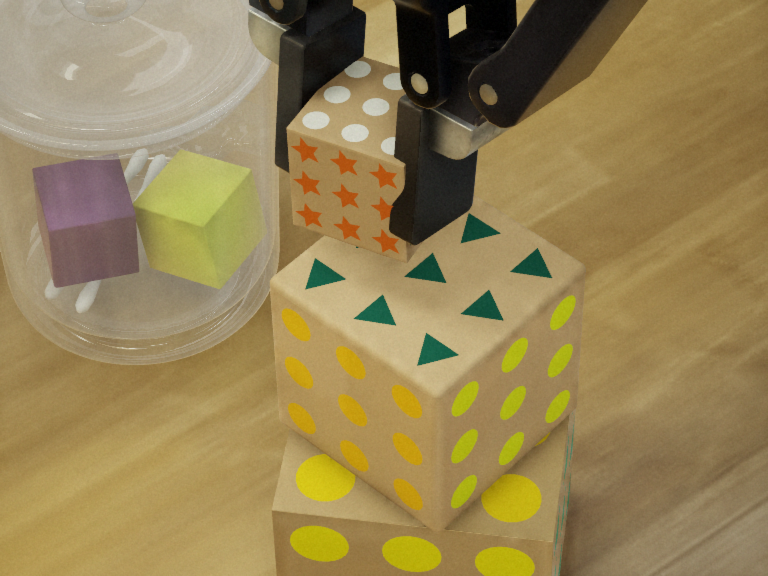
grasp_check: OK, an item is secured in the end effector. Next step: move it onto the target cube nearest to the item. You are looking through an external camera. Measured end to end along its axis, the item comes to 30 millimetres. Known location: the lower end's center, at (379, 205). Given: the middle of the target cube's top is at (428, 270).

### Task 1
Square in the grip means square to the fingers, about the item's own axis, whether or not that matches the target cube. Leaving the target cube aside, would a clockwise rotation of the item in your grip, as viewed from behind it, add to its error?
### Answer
No

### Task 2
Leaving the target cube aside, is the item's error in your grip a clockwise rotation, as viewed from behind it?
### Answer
No

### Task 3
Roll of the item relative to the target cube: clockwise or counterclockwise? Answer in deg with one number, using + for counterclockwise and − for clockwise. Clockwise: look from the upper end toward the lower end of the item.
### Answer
15

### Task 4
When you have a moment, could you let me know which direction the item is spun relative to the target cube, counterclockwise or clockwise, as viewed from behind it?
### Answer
Counterclockwise

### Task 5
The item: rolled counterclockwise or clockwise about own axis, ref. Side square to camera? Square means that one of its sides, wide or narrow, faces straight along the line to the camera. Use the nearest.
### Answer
clockwise

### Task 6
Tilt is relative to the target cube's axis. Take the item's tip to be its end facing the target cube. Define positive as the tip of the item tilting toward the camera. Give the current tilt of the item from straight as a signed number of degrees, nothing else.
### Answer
4

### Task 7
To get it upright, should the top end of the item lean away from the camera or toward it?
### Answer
toward

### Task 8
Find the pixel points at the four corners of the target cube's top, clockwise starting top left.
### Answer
(267, 277), (419, 156), (588, 263), (437, 395)

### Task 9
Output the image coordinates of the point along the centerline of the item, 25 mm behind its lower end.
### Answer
(376, 122)

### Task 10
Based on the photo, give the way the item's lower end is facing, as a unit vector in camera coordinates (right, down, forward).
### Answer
[0.03, 0.71, 0.70]

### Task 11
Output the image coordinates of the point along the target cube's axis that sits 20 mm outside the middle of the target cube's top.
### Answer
(428, 212)

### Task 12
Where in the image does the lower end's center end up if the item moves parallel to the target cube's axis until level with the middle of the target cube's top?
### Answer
(380, 269)

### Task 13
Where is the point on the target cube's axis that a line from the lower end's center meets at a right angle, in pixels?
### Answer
(428, 207)

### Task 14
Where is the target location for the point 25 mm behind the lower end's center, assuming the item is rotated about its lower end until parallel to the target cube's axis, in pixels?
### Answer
(377, 128)
